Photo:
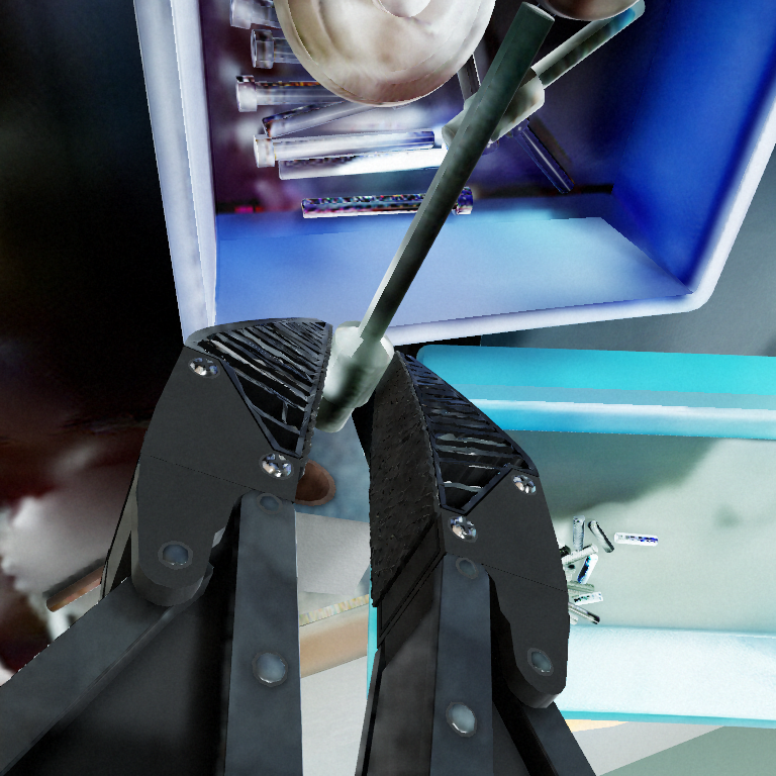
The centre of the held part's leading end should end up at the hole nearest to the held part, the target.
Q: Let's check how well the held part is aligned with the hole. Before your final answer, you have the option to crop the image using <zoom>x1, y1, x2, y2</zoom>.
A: <zoom>140, 220, 460, 540</zoom>
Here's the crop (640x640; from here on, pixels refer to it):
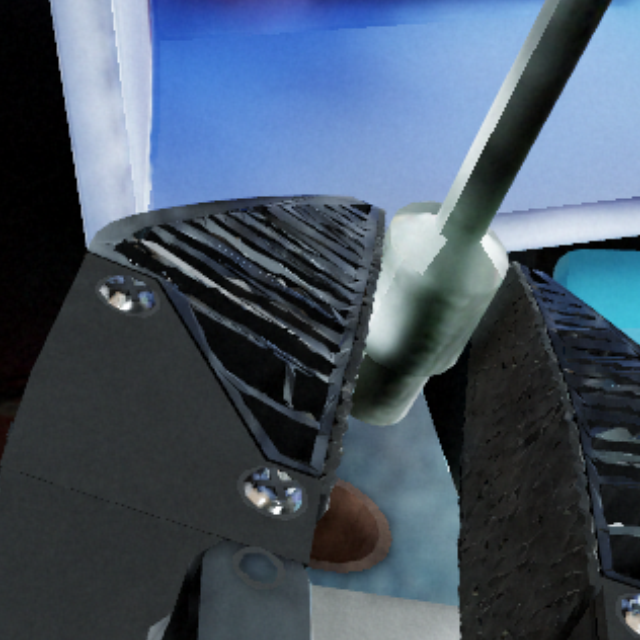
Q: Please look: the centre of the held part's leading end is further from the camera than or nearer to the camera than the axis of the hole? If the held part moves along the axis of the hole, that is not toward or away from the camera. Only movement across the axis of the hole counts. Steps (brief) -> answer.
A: Leading end at (371, 394), hole at (317, 517)
Gap along the axis ≈ 20.5 mm
Pushed straight in, it lands at (321, 504)
Its miss has a component of 13.4 px further from the camera
Scale that way ≈ 4.02 px/mm
Offset = 13.4 / 4.02 = 3.3 mm
=> further
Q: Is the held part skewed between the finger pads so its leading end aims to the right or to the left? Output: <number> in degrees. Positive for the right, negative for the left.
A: 1
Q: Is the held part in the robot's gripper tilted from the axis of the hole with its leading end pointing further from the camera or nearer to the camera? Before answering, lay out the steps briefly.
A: If it were straight, the held part would be seen about 60° from end-on
It's seen about 44° from end-on
Its tail end leans 60 - 44 = 16° nearer to the camera, so its leading end points further from the camera
=> further
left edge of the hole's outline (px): (255, 489)
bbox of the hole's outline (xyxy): [254, 474, 378, 563]
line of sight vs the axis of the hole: 54 deg
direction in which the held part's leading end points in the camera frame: [-0.39, 0.65, 0.65]
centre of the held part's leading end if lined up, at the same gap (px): (368, 406)
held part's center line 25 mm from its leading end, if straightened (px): (439, 245)
